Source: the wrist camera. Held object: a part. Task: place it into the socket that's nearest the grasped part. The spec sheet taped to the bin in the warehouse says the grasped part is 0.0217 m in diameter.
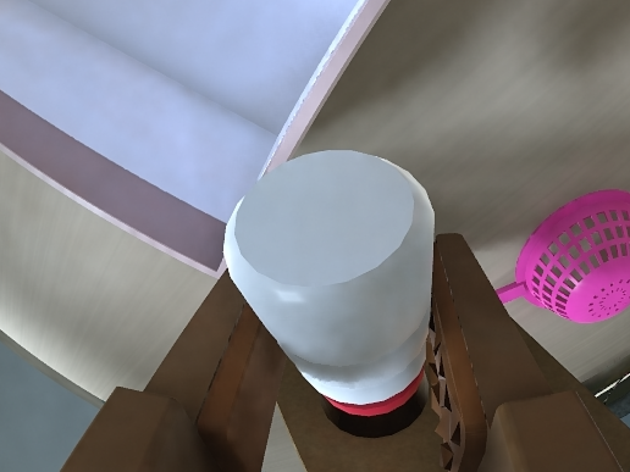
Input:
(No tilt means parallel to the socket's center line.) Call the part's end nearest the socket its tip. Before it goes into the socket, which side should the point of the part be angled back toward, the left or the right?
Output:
It should be angled back toward the left.
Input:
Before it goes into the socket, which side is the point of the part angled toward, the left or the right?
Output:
It's angled toward the right.
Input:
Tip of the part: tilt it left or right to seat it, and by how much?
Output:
Left by 2°
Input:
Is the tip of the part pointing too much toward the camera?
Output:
No
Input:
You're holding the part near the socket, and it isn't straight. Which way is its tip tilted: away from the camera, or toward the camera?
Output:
away
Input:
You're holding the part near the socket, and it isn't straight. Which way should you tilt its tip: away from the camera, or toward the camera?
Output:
toward
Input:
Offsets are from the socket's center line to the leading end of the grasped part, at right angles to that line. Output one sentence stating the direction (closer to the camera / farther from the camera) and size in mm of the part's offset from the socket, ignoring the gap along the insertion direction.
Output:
The part is 3.1 mm closer to the camera.
